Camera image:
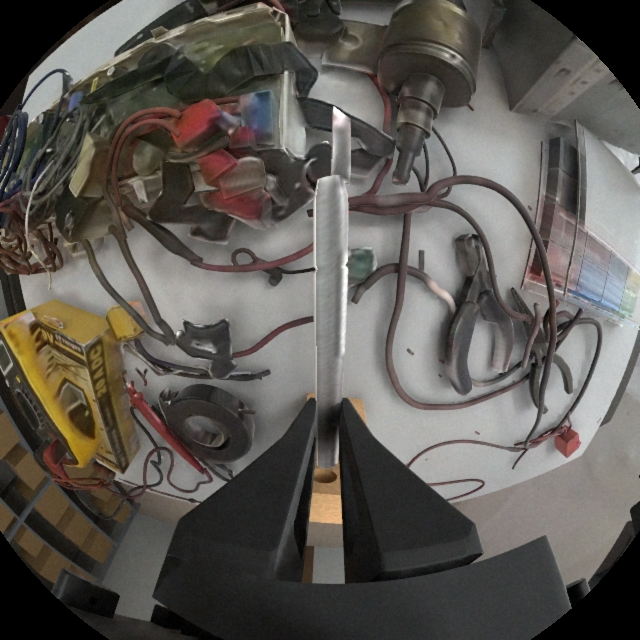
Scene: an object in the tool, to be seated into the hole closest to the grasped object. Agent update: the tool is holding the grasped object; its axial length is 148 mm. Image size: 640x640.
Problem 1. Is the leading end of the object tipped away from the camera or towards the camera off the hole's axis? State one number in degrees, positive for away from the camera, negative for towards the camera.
+7

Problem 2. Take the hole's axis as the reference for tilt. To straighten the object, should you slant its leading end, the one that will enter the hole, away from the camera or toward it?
toward

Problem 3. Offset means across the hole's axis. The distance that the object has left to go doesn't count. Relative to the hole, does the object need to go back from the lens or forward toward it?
Forward toward the lens, 2.1 mm.

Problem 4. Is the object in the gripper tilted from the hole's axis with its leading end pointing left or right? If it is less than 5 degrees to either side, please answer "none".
Right

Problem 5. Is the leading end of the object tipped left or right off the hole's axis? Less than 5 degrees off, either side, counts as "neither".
Right
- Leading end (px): (326, 465)
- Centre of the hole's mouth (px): (323, 475)
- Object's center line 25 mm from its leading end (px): (327, 435)
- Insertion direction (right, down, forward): [-0.15, 0.93, 0.35]
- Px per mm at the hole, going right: 1.9
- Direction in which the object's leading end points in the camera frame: [0.00, 0.90, 0.43]
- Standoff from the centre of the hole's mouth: 6.5 mm
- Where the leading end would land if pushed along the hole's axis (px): (324, 472)
